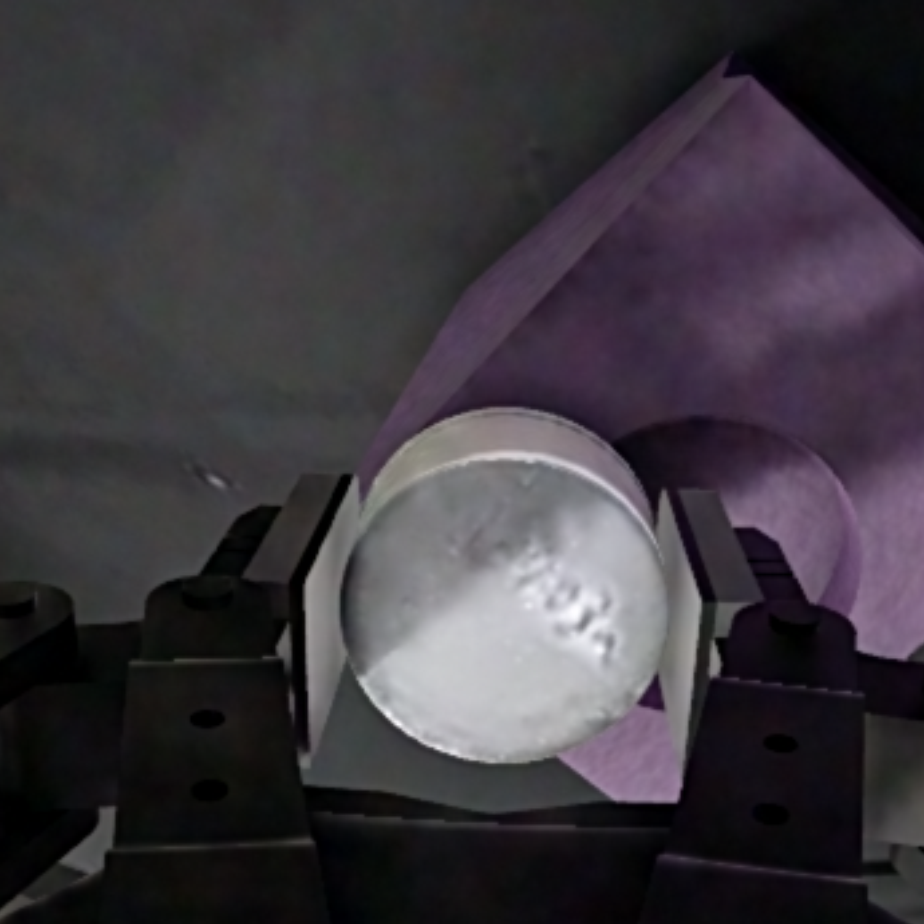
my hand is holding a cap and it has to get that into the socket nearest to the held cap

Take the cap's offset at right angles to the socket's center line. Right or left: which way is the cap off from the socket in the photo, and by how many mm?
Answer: Left, 26.5 mm
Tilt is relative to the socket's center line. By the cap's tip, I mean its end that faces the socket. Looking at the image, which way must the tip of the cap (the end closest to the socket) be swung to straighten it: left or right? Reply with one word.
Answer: right
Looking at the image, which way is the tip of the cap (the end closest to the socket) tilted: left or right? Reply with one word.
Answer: left
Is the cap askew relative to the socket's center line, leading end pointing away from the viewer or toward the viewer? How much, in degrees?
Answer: away, 3°
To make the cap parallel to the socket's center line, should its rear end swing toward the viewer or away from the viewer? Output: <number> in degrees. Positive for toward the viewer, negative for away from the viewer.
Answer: -3
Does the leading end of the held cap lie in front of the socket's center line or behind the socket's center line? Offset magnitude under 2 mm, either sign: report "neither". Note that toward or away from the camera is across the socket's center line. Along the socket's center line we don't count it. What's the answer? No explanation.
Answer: in front
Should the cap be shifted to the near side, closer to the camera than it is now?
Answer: No
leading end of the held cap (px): (506, 555)
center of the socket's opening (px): (701, 572)
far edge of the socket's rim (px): (701, 713)
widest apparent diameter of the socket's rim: 326 px
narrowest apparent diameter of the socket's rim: 295 px
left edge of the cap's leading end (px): (355, 560)
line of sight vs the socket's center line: 24°
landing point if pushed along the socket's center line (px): (508, 545)
